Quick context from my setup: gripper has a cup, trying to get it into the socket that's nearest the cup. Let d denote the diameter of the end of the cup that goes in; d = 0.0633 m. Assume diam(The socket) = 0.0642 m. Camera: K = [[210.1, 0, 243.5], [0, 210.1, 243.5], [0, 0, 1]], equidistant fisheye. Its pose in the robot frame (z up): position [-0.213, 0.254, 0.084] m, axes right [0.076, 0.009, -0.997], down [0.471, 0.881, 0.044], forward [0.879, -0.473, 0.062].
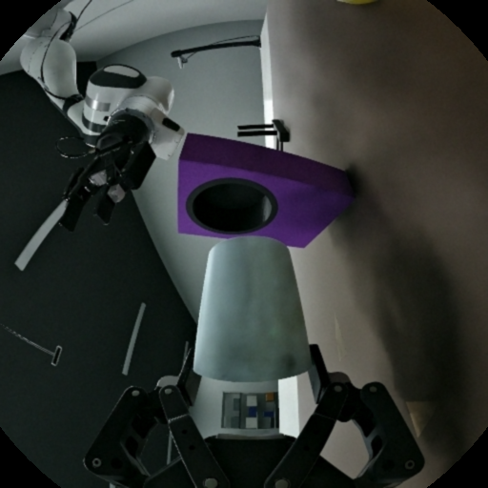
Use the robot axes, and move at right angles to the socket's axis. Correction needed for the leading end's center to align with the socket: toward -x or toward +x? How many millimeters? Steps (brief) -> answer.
Move to the right ≈ -13.5 mm, along [0.09, 0.00, -1.00]
Move further from the camera ≈ 0.7 mm, along [1.00, 0.00, 0.09]
x: -13.5 × 0.09 + 0.7 × 1.0 = -0.5 mm
Final answer: -x, 0.5 mm
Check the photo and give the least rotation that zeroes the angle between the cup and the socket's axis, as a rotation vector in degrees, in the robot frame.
[0, 0, 5]
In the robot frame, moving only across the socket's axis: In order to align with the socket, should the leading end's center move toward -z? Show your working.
Move to the right ≈ -13.5 mm, along [0.09, 0.00, -1.00]
Move further from the camera ≈ 0.7 mm, along [1.00, 0.00, 0.09]
z: -13.5 × -1.0 + 0.7 × 0.09 = 13.6 mm
Final answer: no
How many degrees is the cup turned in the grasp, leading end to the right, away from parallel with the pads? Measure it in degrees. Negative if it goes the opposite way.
1
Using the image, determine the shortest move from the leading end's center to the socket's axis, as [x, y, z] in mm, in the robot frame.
[-0.5, 0.0, 13.5]
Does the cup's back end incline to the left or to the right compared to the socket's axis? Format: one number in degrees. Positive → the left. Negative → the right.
-1
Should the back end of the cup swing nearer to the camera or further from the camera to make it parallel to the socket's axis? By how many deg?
nearer, 5 degrees
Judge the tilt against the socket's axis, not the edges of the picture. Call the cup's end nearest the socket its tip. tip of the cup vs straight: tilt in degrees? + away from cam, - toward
-5°
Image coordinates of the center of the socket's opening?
[231, 211]
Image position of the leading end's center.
[249, 249]
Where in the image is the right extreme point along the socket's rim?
[271, 211]
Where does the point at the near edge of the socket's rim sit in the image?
[230, 183]
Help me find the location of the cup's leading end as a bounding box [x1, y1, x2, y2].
[212, 234, 285, 261]
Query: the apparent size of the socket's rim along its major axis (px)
79 px
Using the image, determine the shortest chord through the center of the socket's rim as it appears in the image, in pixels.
48 px
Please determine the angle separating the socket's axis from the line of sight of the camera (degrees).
53 degrees
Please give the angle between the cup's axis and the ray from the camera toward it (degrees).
69 degrees
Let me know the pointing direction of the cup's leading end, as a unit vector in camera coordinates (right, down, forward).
[-0.02, -0.92, 0.39]
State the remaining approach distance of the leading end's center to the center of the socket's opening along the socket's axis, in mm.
35.7 mm
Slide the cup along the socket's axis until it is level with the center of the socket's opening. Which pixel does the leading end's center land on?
[248, 210]
